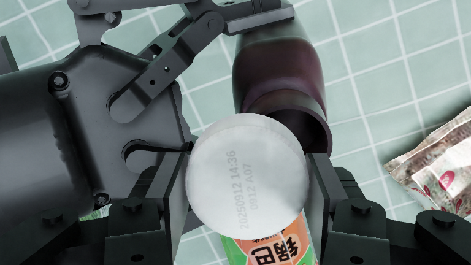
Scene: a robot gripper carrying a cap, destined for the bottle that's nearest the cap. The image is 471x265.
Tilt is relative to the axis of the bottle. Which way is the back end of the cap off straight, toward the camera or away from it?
Toward the camera, by 6°.
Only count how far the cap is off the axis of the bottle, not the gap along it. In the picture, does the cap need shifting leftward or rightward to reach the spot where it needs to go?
It needs shifting rightward.
